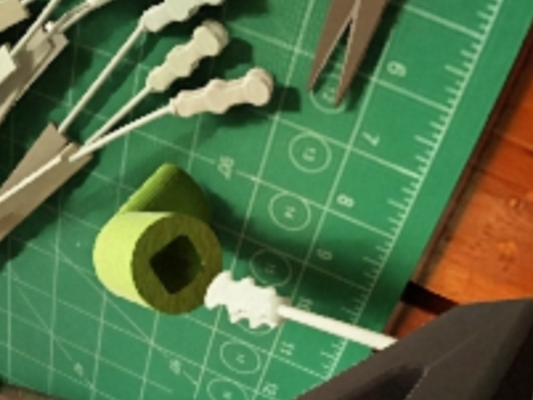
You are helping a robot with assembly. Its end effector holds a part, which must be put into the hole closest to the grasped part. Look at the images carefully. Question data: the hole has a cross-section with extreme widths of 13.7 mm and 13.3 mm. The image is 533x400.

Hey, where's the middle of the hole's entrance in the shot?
(178, 264)
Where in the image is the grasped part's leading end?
(224, 295)
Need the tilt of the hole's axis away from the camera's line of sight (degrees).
23°
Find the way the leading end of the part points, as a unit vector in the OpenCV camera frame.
[-0.45, -0.12, 0.89]
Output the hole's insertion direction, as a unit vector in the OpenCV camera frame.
[-0.48, -0.13, 0.87]
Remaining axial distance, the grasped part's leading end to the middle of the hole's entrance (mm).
25.0 mm
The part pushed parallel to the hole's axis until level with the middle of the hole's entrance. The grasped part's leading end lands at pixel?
(185, 284)
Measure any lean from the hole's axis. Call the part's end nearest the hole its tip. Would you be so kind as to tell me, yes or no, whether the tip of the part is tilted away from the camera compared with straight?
Yes
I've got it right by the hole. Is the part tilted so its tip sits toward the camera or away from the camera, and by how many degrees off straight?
Tip away from the camera, 2°
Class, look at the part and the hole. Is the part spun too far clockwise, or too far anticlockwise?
anticlockwise
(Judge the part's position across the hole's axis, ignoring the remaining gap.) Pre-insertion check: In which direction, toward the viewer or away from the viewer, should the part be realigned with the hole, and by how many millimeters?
Toward the viewer, 3.8 mm
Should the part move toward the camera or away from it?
toward
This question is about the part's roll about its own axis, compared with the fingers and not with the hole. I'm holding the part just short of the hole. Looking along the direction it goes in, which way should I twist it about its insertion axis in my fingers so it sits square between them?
Clockwise
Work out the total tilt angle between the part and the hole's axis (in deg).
2°
